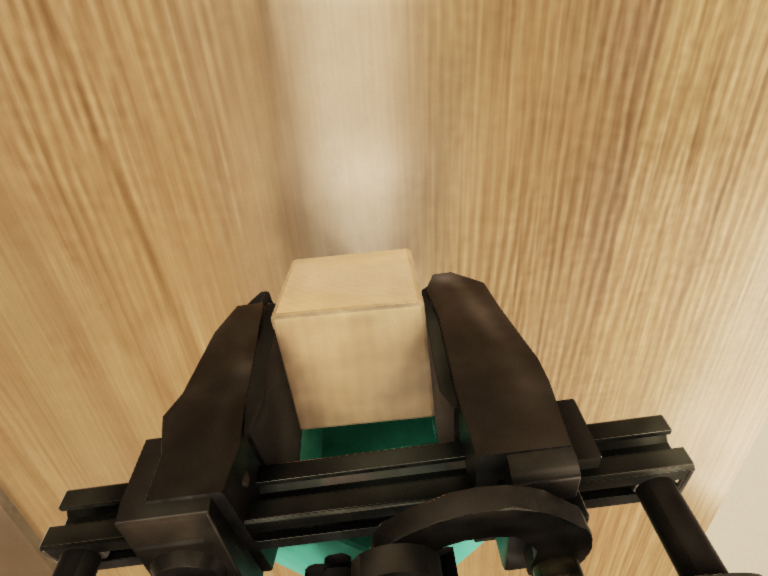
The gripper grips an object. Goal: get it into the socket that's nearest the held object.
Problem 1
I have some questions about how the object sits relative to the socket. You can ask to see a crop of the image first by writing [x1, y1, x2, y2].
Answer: [230, 230, 510, 510]
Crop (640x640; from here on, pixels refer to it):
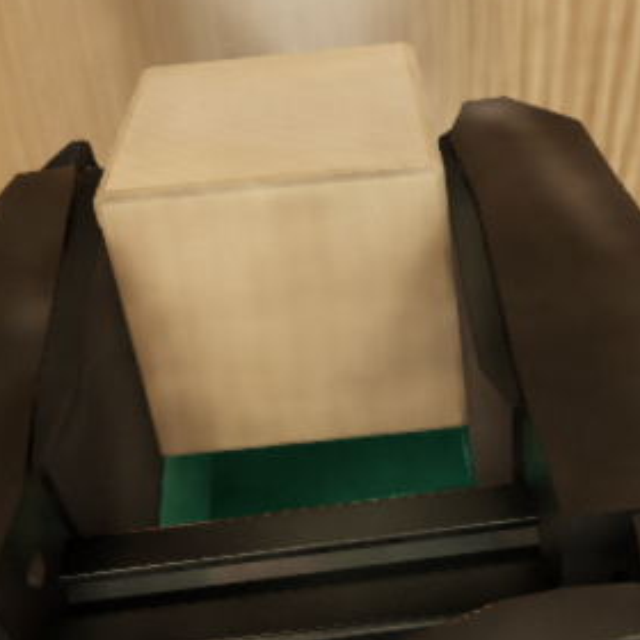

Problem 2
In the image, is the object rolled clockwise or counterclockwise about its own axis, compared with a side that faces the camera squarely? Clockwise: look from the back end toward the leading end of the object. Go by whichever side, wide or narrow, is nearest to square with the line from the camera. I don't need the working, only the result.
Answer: clockwise

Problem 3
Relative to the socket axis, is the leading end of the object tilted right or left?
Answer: left

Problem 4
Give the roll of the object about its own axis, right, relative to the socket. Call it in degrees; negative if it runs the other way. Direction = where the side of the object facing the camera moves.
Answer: -1.1

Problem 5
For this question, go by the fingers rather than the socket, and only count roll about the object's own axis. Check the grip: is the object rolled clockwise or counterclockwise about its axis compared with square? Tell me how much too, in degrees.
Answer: 1.4 degrees clockwise

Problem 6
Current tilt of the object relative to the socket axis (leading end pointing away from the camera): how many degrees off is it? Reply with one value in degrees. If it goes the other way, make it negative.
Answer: -5.9

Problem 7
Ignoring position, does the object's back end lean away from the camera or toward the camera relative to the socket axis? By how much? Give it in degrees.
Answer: 5.9 degrees away

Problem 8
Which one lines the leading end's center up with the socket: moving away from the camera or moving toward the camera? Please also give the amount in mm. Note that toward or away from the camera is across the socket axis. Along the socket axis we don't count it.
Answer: 1.3 mm toward

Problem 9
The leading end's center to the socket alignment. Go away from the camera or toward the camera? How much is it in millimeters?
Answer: 1.3 mm toward

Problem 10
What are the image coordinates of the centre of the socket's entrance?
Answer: (307, 395)

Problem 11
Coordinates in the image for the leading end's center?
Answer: (314, 354)

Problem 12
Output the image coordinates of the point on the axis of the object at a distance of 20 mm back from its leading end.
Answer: (290, 193)

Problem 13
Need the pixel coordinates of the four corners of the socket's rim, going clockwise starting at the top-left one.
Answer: (178, 328), (433, 282), (471, 481), (151, 536)

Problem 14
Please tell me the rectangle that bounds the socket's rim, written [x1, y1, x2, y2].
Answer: [151, 282, 471, 536]

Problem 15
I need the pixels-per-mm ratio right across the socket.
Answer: 9.1

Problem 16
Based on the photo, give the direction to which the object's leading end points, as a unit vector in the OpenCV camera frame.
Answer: [0.11, 0.91, 0.41]

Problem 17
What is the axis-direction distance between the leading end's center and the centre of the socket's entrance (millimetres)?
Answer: 4.3

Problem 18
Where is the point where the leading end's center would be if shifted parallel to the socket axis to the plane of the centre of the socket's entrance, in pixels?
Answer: (322, 382)
